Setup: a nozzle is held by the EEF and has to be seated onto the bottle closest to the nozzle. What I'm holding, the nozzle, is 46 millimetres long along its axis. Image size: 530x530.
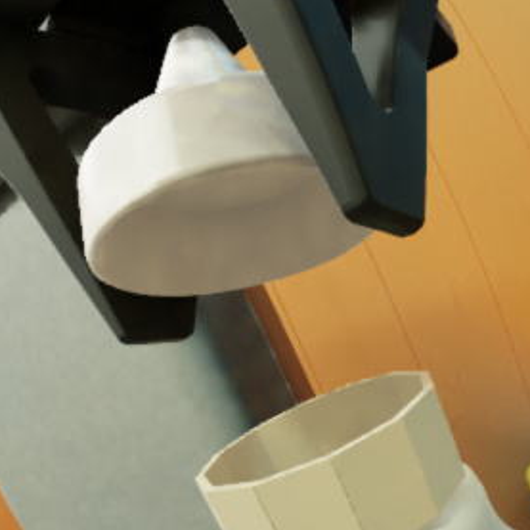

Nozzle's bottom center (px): (238, 247)
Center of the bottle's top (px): (312, 424)
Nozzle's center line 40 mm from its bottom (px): (205, 51)
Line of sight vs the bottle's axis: 77°
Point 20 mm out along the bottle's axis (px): (255, 302)
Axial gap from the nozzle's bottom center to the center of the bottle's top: 28 mm
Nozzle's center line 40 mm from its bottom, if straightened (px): (130, 35)
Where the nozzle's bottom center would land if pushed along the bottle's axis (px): (320, 421)

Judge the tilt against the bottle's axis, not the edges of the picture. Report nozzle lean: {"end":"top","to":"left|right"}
{"end":"top","to":"right"}

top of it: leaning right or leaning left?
right

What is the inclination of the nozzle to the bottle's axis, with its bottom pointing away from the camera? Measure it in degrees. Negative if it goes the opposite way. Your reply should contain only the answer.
-17

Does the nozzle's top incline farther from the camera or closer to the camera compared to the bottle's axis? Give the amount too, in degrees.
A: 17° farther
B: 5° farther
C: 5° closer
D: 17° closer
A

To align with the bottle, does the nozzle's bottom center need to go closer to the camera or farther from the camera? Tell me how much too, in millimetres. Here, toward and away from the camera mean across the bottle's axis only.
Farther, 1 mm
